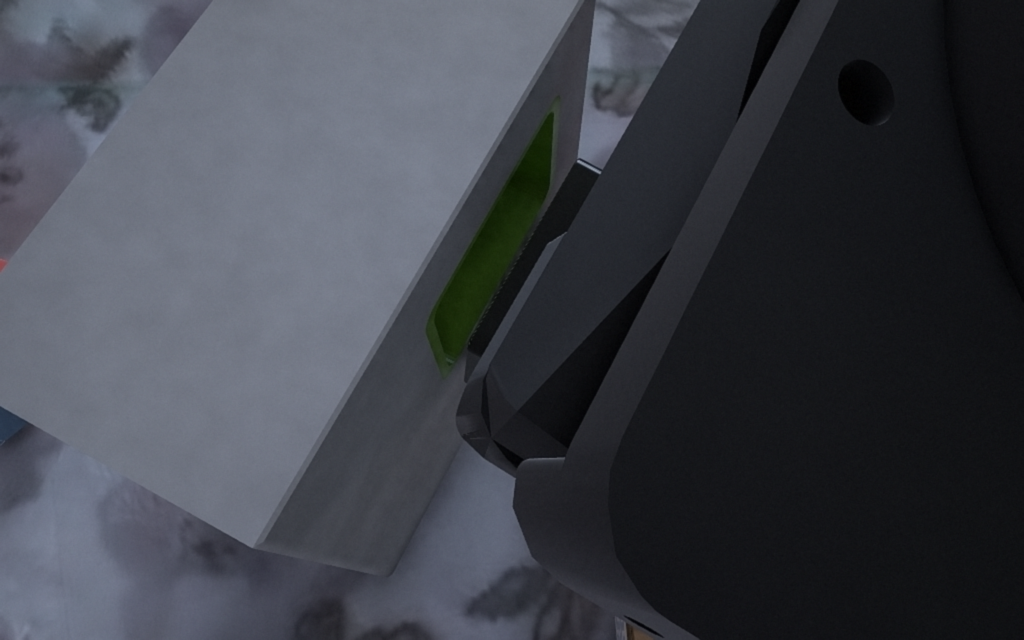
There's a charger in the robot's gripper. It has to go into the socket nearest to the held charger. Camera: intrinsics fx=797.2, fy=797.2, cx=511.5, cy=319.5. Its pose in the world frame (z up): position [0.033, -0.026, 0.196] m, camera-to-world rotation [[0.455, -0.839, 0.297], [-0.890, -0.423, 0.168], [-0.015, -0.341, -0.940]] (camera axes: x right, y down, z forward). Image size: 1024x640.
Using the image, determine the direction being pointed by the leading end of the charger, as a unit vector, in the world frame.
[0.02, 0.99, 0.11]
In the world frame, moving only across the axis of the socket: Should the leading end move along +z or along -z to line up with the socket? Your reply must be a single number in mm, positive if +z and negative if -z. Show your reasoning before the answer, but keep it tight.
Move down in the image ≈ -3.3 mm, along [-0.93, 0.00, -0.37]
Move farther from the camera ≈ -7.1 mm, along [0.37, 0.00, -0.93]
z: -3.3 × -0.37 + -7.1 × -0.93 = 7.8 mm
So: 7.8
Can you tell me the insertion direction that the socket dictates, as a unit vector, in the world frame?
[0.00, 1.00, 0.00]
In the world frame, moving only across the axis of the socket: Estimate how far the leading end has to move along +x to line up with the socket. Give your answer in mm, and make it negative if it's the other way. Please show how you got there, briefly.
Move down in the image ≈ -3.3 mm, along [-0.93, 0.00, -0.37]
Move farther from the camera ≈ -7.1 mm, along [0.37, 0.00, -0.93]
x: -3.3 × -0.93 + -7.1 × 0.37 = 0.4 mm
So: 0.4
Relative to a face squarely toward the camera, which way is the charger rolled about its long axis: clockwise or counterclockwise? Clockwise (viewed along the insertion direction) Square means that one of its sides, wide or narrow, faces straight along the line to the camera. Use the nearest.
clockwise
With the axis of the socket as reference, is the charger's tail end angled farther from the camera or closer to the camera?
farther
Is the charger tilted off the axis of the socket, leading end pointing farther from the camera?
no
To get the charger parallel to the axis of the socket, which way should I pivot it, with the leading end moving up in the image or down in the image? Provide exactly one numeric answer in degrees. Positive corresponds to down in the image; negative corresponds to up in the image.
3
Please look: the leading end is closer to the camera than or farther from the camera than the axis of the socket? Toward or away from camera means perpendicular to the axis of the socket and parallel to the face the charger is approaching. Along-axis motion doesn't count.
farther
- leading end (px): [517, 272]
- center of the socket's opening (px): [499, 244]
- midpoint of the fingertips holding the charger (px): [615, 340]
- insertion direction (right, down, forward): [-0.89, -0.42, 0.17]
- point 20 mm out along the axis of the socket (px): [602, 291]
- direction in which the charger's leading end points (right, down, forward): [-0.88, -0.48, 0.07]
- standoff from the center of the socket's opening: 3.8 mm
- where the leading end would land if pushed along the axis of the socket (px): [499, 264]
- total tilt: 6°
